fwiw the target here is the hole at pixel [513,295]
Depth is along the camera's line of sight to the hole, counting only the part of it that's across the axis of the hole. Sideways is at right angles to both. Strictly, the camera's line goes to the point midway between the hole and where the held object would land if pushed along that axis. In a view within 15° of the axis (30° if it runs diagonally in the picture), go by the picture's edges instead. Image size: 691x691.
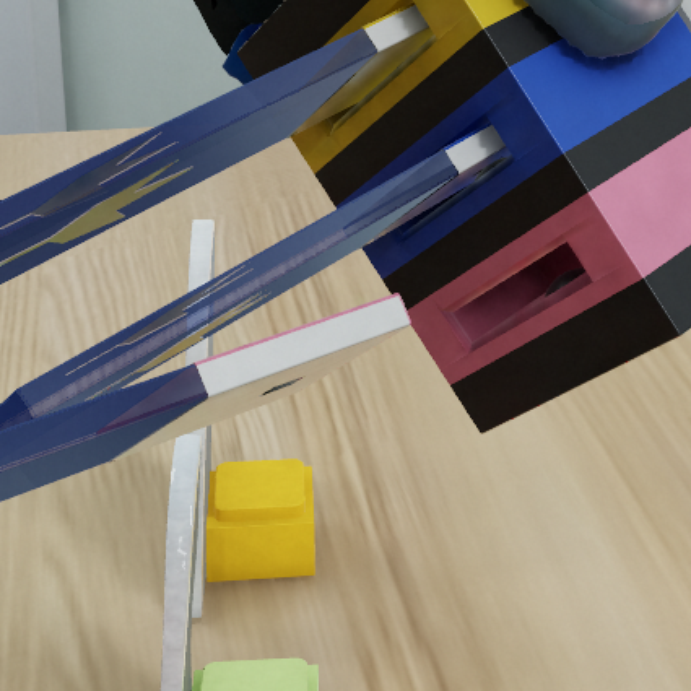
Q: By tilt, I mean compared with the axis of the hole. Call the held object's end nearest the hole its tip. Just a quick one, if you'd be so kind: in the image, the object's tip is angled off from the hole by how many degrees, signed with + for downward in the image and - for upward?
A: +11°
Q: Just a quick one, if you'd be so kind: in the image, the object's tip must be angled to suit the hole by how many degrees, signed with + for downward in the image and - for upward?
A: -11°
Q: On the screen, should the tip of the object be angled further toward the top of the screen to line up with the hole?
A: Yes
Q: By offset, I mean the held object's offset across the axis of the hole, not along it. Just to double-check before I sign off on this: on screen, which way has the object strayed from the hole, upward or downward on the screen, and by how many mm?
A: Upward, 5.5 mm
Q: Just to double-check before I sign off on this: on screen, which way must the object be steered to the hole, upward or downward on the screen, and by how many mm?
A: Downward, 5.5 mm
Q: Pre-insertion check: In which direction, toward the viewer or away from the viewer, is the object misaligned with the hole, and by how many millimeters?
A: Toward the viewer, 12.8 mm
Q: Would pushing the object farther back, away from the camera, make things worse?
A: No
